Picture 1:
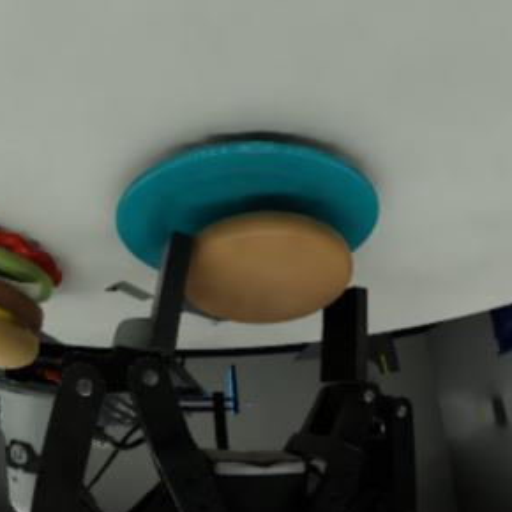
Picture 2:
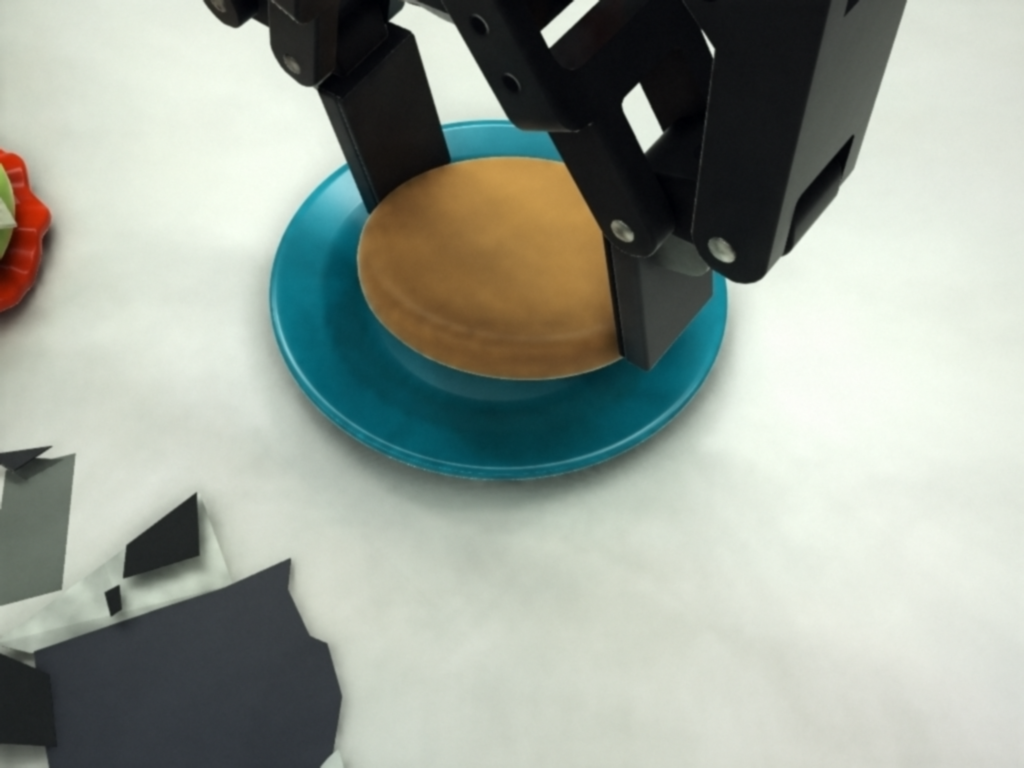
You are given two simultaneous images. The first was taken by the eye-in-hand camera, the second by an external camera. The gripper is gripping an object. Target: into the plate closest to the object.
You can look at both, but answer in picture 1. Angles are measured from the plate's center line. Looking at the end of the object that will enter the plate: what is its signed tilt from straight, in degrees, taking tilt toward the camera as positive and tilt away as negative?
-11°

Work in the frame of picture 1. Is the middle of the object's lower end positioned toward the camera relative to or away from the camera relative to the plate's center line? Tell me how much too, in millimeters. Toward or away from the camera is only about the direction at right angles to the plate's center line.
Away, 7.1 mm

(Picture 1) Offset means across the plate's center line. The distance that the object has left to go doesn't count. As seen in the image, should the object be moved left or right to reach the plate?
Left
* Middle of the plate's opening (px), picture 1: [247, 238]
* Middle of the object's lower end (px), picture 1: [265, 266]
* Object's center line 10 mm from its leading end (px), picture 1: [266, 288]
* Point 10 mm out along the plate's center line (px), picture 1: [249, 262]
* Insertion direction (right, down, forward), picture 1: [-0.12, -0.81, 0.57]
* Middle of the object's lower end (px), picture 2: [517, 277]
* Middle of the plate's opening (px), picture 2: [498, 274]
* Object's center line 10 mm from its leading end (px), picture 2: [520, 239]
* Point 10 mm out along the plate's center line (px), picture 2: [499, 244]
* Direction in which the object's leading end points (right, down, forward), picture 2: [-0.05, 0.71, 0.70]
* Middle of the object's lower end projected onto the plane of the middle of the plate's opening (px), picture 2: [516, 304]
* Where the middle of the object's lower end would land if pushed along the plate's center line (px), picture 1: [263, 245]
